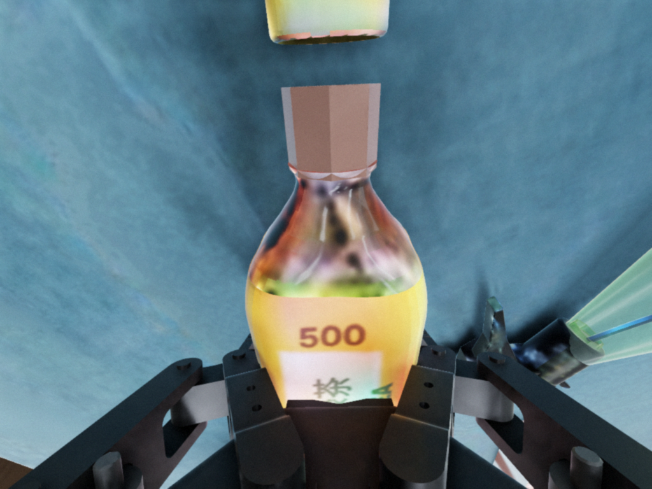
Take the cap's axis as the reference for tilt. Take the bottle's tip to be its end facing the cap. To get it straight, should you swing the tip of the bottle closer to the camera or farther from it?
closer
